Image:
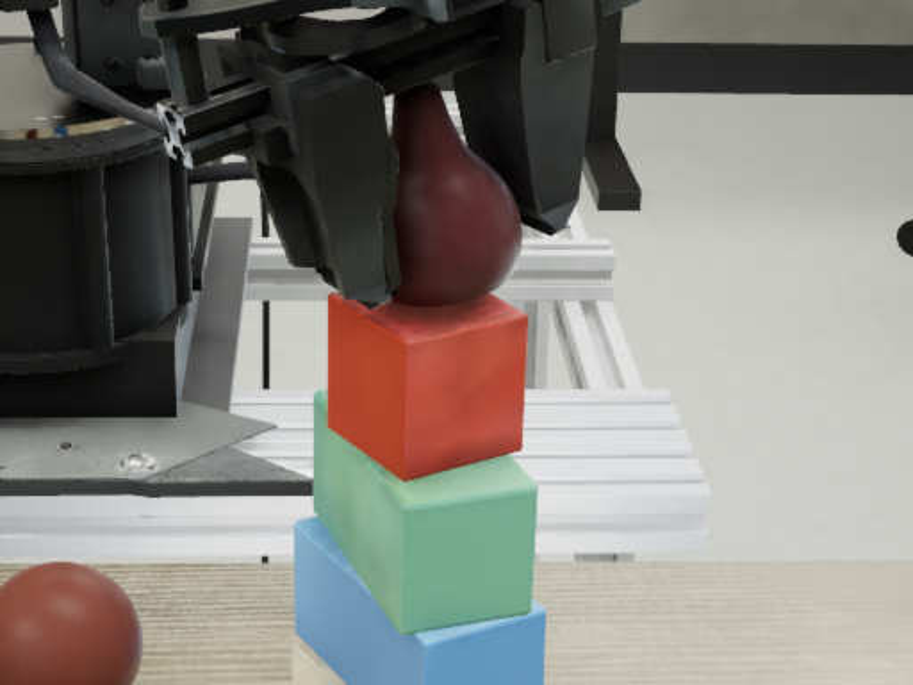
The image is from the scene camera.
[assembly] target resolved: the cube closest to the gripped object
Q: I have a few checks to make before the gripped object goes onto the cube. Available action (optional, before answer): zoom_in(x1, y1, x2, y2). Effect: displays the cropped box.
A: zoom_in(180, 0, 610, 430)
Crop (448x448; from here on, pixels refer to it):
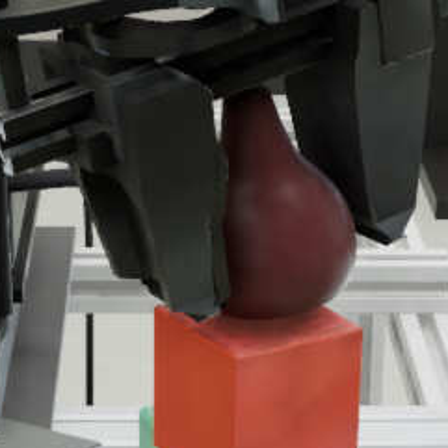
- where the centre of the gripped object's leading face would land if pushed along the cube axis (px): (274, 312)
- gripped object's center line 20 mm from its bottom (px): (260, 190)
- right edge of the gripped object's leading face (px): (352, 277)
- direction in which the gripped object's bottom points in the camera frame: [0.13, 0.88, 0.46]
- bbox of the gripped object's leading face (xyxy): [198, 253, 352, 322]
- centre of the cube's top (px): (258, 316)
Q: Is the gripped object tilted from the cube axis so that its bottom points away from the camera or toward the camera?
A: away
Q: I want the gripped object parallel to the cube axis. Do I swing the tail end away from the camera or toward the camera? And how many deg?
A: 6° away
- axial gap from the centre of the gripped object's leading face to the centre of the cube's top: 5.2 mm
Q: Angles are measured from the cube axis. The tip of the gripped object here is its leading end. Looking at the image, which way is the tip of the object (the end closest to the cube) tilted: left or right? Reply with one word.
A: right
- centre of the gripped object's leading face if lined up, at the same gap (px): (259, 290)
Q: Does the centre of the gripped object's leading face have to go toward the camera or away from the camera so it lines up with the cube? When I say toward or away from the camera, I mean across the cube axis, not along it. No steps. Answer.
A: toward
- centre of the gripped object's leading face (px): (275, 286)
